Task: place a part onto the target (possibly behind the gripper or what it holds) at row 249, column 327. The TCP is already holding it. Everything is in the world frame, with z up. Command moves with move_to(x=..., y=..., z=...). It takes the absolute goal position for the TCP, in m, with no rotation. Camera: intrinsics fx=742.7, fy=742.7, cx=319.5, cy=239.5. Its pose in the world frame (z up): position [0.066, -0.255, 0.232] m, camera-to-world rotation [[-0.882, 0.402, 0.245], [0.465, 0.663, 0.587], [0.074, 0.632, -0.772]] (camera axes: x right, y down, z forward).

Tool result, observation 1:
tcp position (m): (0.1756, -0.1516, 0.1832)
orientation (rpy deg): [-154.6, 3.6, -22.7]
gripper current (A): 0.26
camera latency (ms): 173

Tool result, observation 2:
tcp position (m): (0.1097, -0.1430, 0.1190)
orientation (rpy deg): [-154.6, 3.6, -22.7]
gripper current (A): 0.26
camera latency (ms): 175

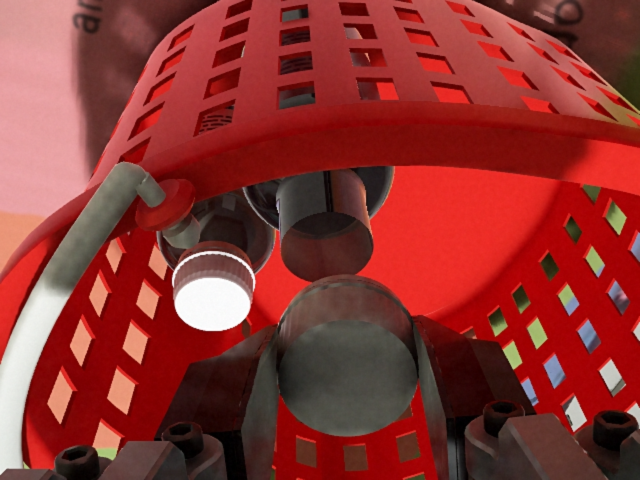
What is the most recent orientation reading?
[-154.6, 3.6, -22.7]
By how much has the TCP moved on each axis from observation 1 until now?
(-0.0659, 0.0086, -0.0642)
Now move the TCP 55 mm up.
move_to(x=0.1097, y=-0.1430, z=0.1740)
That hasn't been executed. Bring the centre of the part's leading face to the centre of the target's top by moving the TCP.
move_to(x=0.1082, y=-0.1515, z=0.1003)
